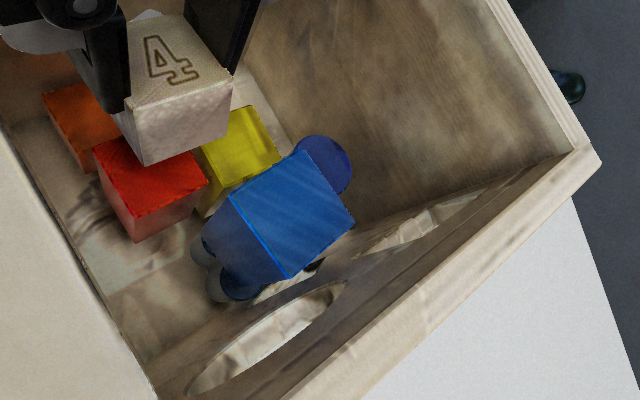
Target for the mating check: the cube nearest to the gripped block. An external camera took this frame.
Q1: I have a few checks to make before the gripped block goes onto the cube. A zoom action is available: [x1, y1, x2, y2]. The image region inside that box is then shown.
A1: [50, 0, 340, 290]
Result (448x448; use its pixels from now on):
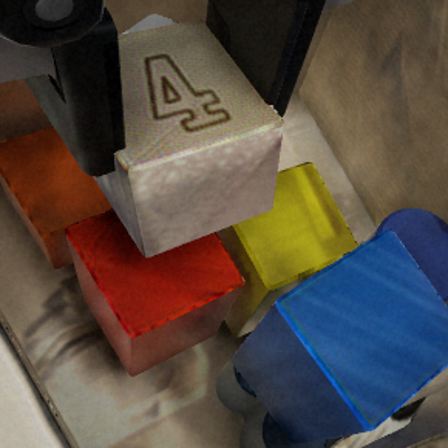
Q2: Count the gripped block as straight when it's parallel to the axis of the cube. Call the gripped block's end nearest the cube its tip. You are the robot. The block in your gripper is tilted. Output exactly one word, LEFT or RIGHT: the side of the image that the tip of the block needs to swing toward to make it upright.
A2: LEFT
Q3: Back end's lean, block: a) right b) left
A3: b
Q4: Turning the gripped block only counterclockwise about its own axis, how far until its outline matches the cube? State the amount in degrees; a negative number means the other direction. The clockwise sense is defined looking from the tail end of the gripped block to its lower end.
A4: 2
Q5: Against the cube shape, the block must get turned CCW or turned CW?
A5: CCW
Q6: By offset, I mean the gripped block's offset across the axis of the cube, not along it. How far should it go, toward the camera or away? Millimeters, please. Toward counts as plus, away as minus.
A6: +12.8 mm
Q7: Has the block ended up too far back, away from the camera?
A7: Yes
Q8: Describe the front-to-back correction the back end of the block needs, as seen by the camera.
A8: Leaning toward the camera
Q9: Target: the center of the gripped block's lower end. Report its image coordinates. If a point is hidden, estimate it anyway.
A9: (179, 183)
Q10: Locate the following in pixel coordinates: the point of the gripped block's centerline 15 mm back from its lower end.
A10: (175, 135)
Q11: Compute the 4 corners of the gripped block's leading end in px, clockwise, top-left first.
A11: (78, 155), (208, 118), (274, 210), (145, 261)
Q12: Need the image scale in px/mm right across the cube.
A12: 4.8
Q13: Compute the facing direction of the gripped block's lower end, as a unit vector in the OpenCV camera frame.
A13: [-0.29, 0.45, 0.84]
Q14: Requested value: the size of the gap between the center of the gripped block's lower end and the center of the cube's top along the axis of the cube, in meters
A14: 0.0122 m
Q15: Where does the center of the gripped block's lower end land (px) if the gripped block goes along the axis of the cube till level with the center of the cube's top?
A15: (176, 206)
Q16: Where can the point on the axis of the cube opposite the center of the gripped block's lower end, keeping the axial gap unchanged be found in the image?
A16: (162, 236)
